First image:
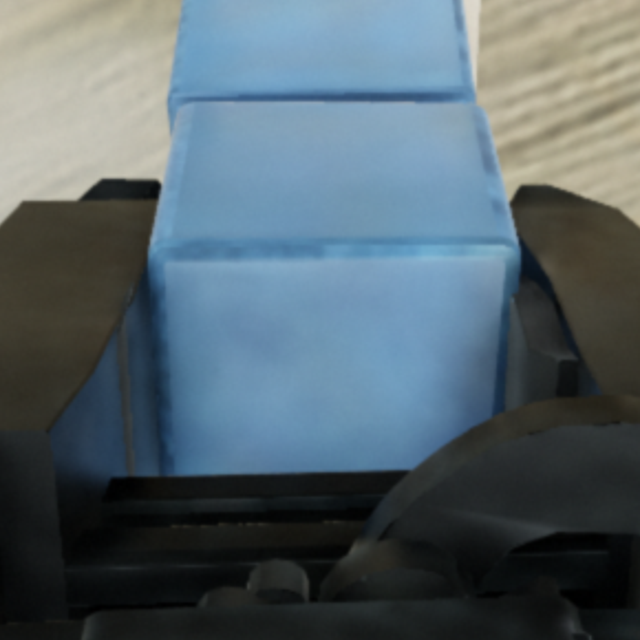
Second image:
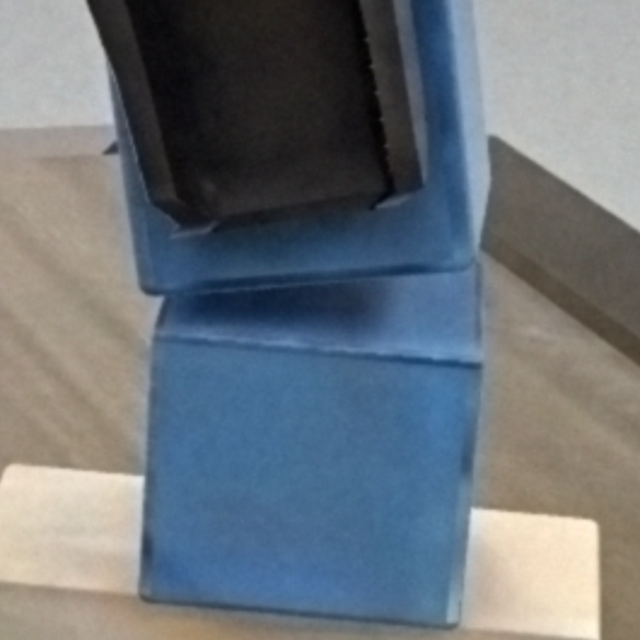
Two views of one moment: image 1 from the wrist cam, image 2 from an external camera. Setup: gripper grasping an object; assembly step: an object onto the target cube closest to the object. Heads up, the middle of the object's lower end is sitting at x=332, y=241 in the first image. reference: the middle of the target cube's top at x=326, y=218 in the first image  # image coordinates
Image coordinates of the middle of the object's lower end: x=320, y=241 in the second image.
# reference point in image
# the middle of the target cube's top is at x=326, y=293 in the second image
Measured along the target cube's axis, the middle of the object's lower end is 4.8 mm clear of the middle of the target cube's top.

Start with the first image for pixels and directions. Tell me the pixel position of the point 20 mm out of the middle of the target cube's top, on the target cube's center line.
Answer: x=326, y=354
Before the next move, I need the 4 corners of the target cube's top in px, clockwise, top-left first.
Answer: x=161, y=95, x=478, y=90, x=470, y=325, x=191, y=333
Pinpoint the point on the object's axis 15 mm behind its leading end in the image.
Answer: x=333, y=320
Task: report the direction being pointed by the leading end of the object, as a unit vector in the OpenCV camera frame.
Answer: [-0.09, -0.50, 0.86]
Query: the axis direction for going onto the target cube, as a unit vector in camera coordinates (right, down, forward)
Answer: [-0.07, -0.65, 0.76]
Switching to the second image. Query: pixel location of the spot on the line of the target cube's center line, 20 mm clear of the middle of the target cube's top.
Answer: x=341, y=84
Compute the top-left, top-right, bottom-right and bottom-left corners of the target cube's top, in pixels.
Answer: x=181, y=232, x=489, y=258, x=485, y=360, x=146, y=331
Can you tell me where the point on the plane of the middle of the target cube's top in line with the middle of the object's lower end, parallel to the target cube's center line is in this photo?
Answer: x=317, y=290
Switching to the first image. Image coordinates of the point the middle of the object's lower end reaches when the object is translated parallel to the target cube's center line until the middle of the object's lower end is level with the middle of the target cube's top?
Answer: x=332, y=212
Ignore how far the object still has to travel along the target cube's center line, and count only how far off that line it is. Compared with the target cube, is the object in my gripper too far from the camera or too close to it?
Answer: It's too close to the camera.
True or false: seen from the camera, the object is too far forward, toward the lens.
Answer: True
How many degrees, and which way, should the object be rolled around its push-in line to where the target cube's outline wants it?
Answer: 3° counterclockwise.
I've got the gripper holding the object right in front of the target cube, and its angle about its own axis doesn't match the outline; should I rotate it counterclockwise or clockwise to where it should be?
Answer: Rotate it 3° counterclockwise.
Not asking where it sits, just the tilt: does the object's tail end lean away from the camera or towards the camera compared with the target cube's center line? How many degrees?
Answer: 11 deg towards
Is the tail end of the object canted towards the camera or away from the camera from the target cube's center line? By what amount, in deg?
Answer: 11 deg towards
